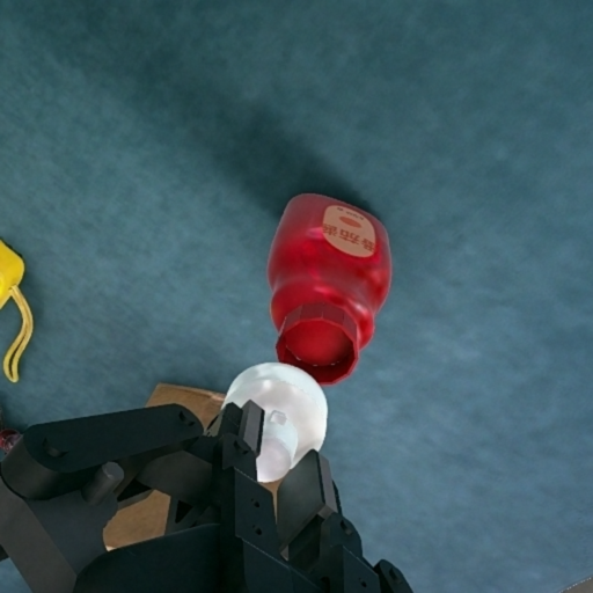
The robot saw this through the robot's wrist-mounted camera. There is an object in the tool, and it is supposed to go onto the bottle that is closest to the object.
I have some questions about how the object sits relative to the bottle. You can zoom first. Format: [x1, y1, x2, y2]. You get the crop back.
[160, 210, 450, 500]
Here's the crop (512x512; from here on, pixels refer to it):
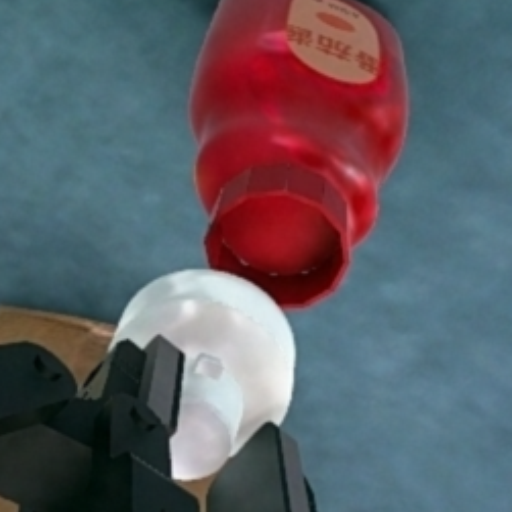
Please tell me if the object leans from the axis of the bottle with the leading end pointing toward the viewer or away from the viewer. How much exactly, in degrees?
7.3° away
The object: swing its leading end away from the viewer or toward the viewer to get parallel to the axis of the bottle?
toward
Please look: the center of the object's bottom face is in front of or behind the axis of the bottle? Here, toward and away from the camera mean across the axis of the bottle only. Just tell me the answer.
behind
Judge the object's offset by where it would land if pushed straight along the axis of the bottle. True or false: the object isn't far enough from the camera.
False
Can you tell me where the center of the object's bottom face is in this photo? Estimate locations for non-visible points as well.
(205, 347)
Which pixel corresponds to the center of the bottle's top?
(276, 252)
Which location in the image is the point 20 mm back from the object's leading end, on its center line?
(193, 398)
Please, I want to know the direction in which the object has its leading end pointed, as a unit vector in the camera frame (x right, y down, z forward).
[0.10, -0.36, 0.93]
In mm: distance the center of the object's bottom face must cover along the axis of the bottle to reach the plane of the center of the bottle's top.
21.3 mm
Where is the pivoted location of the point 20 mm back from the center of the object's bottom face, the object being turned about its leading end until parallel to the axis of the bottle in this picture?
(192, 407)
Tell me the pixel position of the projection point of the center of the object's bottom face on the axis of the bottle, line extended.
(269, 306)
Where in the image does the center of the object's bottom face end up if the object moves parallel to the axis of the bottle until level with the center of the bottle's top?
(217, 292)
